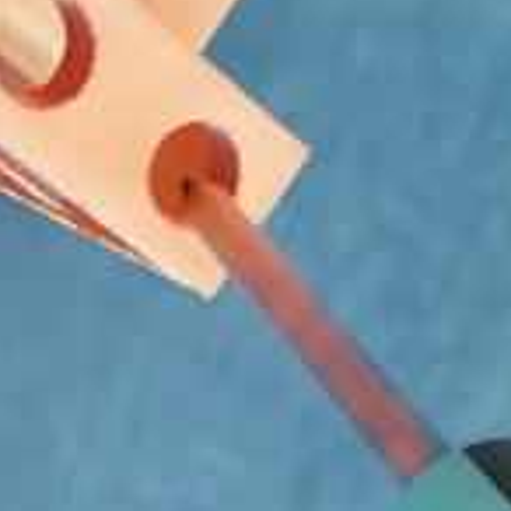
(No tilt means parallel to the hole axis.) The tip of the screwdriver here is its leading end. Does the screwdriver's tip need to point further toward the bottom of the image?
Yes
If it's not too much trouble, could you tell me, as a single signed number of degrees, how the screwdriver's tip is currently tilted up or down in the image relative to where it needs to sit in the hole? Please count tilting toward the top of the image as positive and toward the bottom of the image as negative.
+10°
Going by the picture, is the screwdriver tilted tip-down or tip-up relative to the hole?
tip-up
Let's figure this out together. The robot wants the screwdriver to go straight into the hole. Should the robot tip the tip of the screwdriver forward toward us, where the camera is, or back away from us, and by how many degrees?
Forward toward us, 11 degrees.
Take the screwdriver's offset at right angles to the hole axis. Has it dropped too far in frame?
Yes
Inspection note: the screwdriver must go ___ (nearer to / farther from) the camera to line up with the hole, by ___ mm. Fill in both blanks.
Farther from, 0.9 mm
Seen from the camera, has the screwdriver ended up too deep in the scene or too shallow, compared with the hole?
Too shallow
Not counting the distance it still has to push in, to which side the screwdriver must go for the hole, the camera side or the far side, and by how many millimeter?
To the far side, 0.9 mm.
